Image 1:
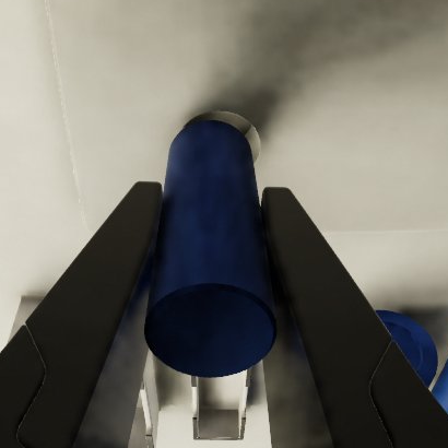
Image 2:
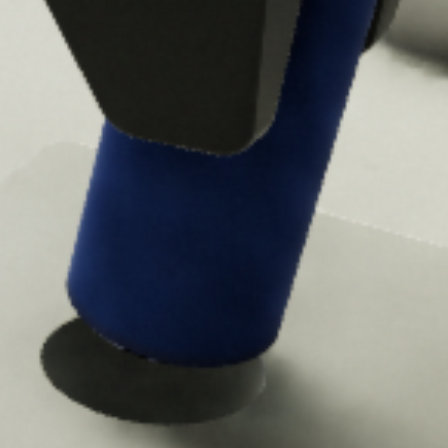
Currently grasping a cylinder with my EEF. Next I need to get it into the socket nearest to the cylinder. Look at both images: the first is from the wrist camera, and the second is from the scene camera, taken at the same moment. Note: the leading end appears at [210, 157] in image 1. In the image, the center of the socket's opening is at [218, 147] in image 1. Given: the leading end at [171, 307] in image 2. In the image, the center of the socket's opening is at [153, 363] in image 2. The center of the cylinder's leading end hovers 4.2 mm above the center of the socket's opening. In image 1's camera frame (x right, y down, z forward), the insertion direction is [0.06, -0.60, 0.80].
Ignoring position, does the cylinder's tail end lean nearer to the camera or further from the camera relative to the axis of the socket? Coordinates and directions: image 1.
nearer

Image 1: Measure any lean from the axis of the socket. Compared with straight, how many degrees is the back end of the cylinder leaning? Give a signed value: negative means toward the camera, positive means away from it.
-8°

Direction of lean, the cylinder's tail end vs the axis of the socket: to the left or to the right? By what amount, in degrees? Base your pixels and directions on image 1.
0°

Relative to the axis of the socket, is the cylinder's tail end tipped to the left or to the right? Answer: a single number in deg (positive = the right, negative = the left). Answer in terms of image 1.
0

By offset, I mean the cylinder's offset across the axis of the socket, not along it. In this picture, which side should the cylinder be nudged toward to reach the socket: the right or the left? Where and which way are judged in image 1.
It should be nudged toward the right.

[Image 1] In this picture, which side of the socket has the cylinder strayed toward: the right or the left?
It has strayed toward the left.
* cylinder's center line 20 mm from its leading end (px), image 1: [210, 211]
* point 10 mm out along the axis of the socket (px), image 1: [219, 176]
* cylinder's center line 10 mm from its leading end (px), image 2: [201, 196]
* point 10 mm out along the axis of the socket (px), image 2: [165, 247]
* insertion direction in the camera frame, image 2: [-0.05, 0.86, 0.50]
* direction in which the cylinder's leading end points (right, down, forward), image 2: [-0.17, 0.81, 0.55]
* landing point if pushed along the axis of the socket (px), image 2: [166, 355]
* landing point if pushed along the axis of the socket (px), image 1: [210, 146]

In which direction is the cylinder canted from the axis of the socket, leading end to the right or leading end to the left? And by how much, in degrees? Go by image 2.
left, 7°

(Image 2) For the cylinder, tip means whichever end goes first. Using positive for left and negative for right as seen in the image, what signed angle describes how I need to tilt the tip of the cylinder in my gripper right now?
-7°
